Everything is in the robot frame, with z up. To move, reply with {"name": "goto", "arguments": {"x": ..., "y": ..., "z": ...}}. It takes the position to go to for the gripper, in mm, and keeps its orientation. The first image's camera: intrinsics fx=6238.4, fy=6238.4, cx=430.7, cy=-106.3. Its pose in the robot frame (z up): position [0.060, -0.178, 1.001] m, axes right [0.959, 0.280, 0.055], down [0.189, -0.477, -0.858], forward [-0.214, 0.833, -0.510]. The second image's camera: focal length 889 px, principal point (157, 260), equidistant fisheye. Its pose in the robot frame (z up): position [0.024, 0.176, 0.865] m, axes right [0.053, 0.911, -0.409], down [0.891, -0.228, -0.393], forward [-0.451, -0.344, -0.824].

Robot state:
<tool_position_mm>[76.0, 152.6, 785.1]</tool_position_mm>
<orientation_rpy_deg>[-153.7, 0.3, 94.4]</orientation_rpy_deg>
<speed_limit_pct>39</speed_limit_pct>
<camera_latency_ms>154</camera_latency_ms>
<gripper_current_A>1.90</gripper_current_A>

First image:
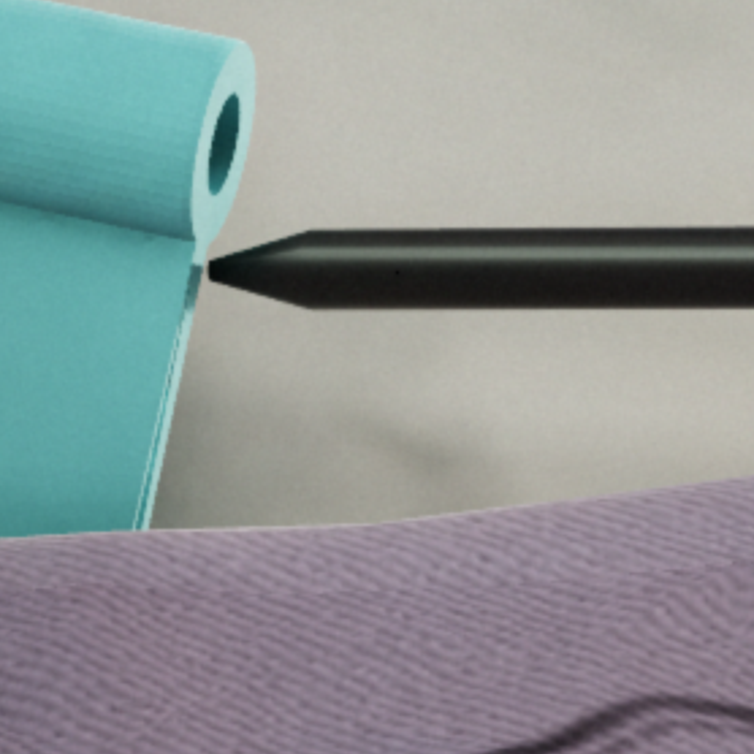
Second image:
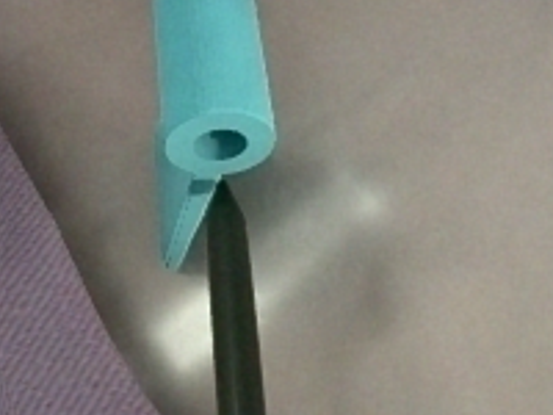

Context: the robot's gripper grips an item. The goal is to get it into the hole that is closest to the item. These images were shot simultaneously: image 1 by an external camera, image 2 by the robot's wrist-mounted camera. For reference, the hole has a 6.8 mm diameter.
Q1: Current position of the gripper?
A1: [76.0, 152.6, 785.1]
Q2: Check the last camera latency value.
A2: 154 ms
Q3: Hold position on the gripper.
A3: {"name": "goto", "arguments": {"x": 76.0, "y": 152.6, "z": 785.1}}
